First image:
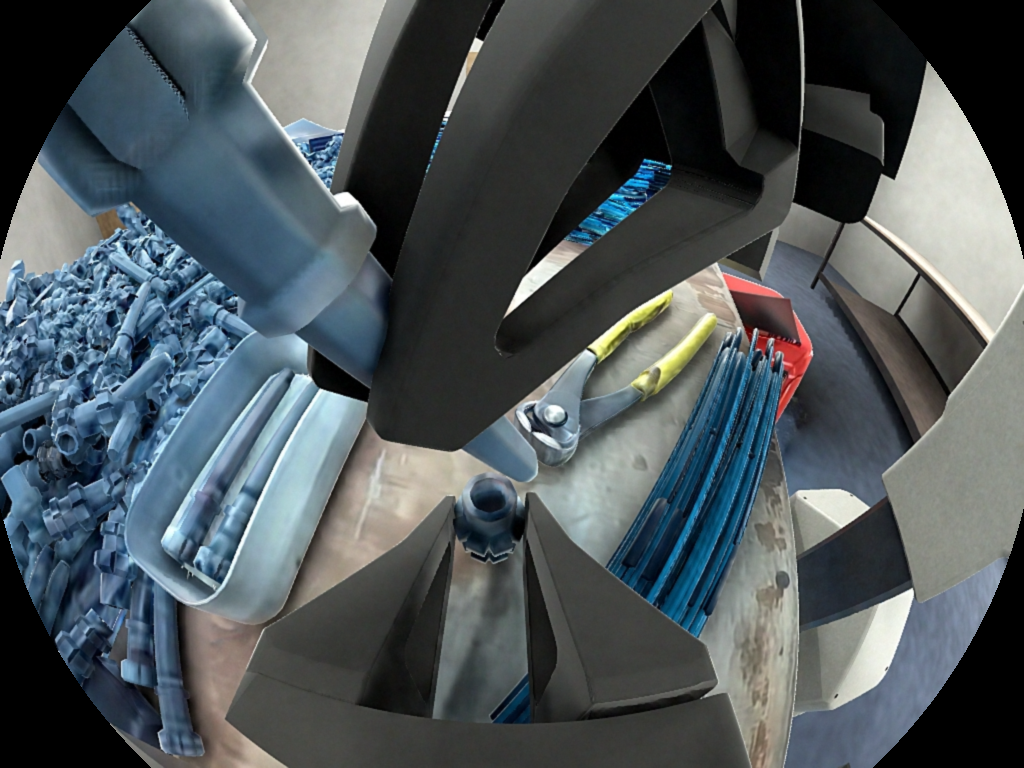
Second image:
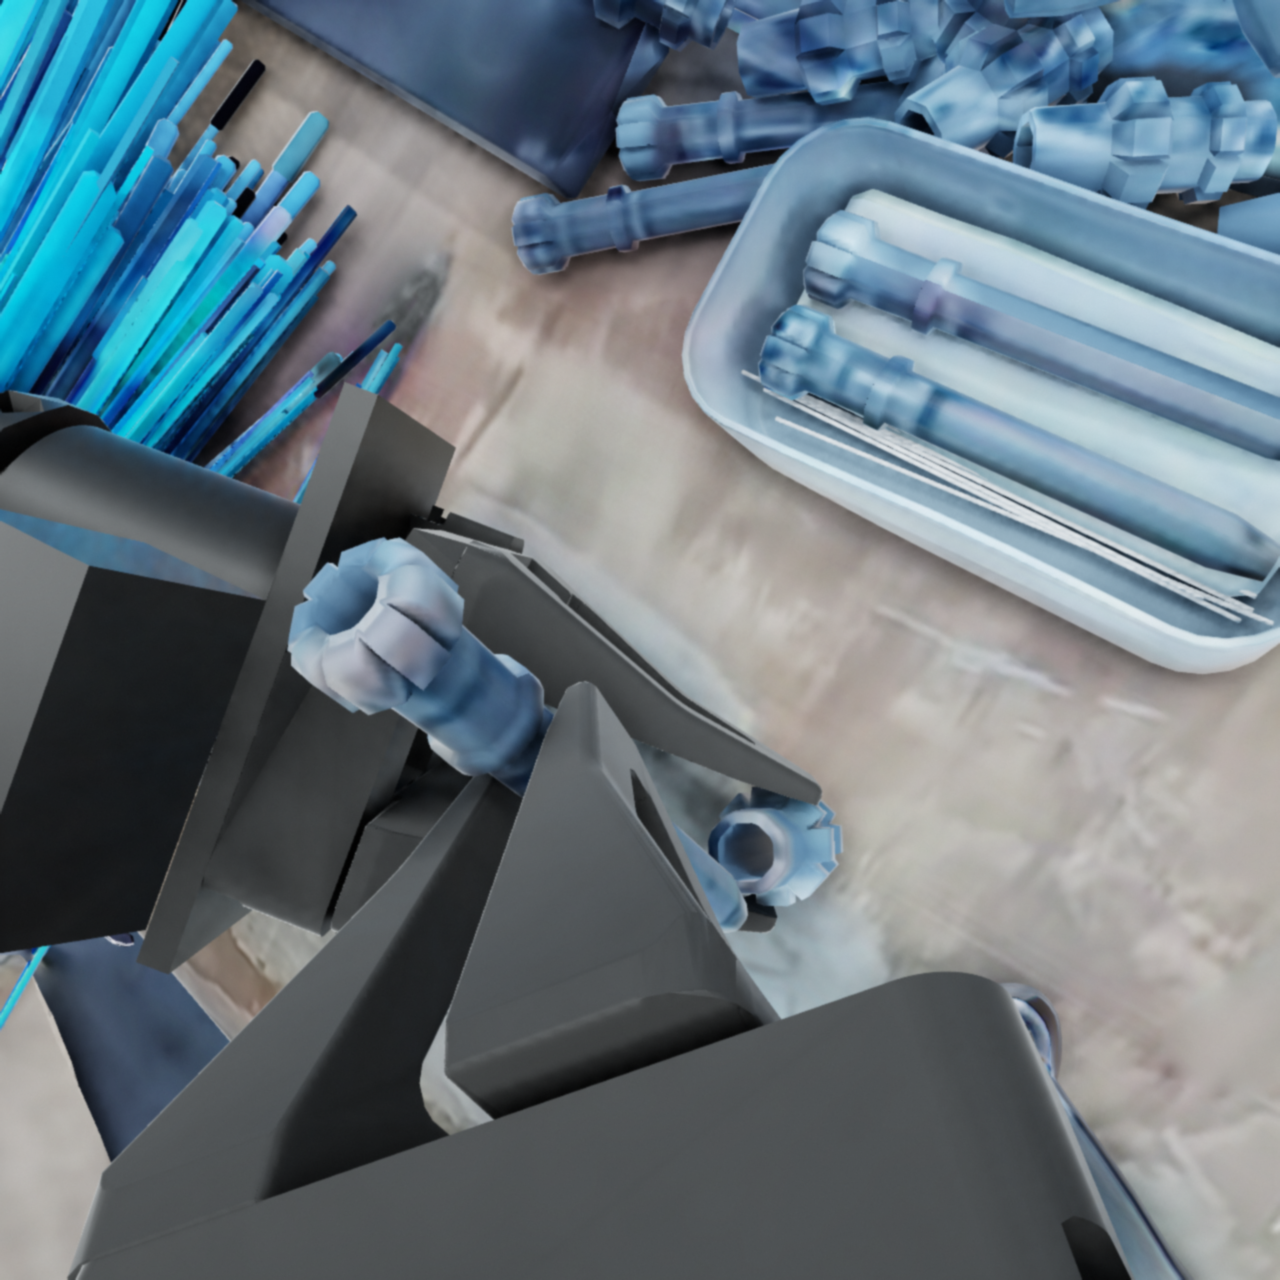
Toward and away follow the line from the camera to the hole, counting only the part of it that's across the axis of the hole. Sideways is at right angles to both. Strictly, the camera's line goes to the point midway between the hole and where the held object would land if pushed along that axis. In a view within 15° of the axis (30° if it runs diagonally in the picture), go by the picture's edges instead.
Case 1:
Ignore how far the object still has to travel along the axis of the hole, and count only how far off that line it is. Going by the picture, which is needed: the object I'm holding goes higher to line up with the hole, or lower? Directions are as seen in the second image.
higher
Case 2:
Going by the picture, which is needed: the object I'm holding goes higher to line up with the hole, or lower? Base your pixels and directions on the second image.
higher
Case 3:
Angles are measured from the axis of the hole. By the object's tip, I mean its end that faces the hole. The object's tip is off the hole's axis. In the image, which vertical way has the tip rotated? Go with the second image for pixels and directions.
Down
